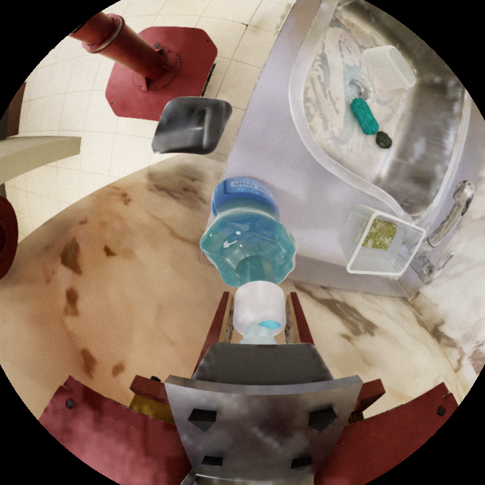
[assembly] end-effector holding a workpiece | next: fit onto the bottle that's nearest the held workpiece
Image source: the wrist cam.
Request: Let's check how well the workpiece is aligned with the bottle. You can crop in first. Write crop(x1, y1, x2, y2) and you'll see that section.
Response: crop(190, 270, 300, 380)
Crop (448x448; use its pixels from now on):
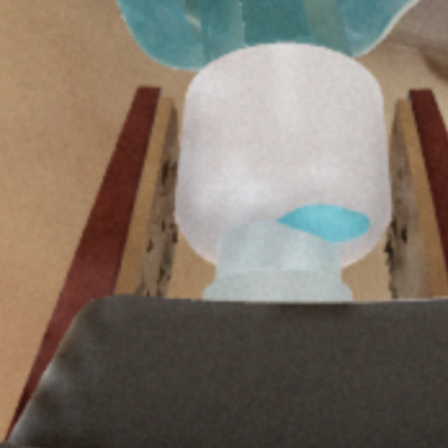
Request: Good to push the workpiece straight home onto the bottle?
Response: No. Swing the workpiece's back end 8° right and 3° closer to the camera, pivoting on its leading end. Then push it straight on.
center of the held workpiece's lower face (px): (283, 108)
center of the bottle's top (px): (280, 92)
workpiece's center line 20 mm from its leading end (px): (282, 219)
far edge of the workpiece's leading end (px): (293, 162)
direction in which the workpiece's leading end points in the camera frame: [0.06, -0.59, 0.81]
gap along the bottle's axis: 4 mm
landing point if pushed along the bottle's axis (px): (280, 90)
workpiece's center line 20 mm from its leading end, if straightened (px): (300, 213)
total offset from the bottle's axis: 0 mm
